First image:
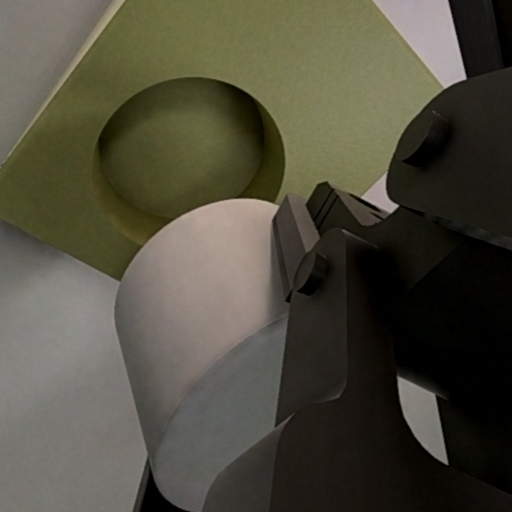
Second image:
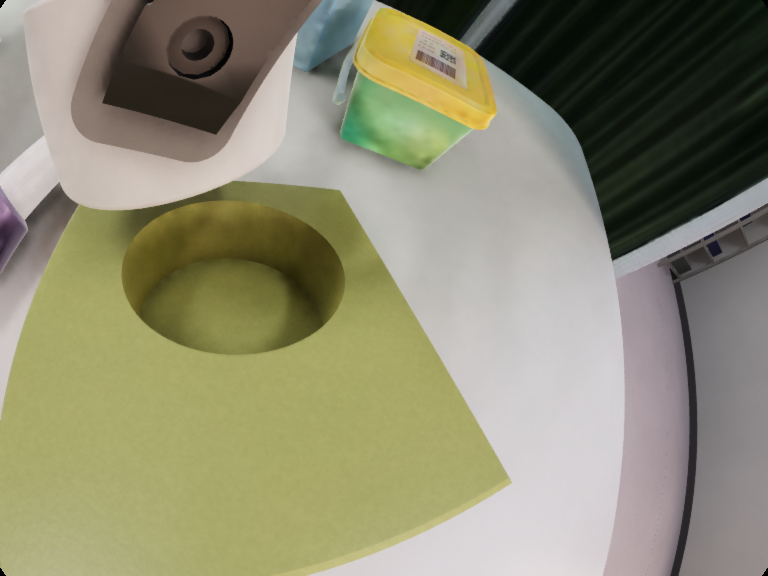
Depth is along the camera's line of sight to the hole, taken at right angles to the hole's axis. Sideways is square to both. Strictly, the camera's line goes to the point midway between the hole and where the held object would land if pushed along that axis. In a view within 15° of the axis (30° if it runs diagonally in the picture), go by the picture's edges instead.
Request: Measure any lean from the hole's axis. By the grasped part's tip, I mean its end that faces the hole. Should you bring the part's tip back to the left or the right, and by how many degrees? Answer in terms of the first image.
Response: The right, 11.6°

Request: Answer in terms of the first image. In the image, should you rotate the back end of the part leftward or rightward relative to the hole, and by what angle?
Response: Leftward, 11.6°

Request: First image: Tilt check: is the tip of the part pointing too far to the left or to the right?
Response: left

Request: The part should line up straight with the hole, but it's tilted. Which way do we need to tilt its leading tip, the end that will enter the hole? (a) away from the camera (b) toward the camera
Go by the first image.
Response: a

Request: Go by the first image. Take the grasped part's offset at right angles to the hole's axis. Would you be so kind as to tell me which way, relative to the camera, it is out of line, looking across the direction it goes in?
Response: Away from the camera

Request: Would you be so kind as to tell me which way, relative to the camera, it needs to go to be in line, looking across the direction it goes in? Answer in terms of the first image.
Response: Toward the camera

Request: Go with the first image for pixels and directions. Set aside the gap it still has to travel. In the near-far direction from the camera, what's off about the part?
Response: It's too far from the camera.
